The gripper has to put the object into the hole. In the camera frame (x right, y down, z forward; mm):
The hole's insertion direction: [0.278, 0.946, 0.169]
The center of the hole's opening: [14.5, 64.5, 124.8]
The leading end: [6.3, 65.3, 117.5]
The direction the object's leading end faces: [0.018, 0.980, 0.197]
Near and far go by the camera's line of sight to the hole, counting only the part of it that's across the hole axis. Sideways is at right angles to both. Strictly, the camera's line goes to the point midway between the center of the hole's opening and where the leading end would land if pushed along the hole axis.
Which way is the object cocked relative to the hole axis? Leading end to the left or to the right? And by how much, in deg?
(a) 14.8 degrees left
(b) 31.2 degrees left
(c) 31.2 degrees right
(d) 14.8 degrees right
a
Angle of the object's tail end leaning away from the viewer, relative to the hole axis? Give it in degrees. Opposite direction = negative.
-3.2
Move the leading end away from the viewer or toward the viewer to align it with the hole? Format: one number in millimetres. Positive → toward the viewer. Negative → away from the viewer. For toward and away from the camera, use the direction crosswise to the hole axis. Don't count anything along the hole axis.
-6.2
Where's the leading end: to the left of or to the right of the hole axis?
Left
